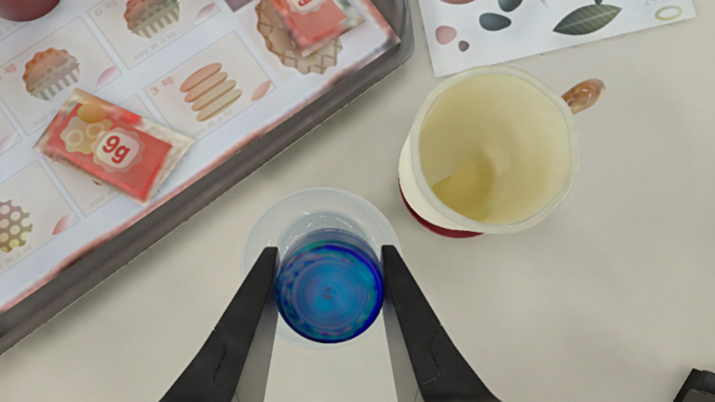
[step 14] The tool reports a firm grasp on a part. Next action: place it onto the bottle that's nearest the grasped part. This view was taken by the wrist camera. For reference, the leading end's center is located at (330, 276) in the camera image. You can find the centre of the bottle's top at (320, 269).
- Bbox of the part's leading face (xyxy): [279, 227, 381, 323]
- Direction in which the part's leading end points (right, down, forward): [-0.04, -0.20, 0.98]
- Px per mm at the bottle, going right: 3.0
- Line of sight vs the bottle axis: 3°

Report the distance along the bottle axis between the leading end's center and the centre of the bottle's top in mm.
Unclear from nearly end-on: about 3 to 21 mm. A look from the side would settle it.
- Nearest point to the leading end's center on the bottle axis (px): (319, 270)
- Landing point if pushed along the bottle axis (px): (330, 275)

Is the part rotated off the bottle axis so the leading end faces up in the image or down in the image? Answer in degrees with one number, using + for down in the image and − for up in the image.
-16

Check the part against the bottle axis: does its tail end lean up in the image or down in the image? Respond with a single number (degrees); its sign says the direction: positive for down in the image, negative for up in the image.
16

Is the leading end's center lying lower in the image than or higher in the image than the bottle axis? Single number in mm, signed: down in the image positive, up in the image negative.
2.0
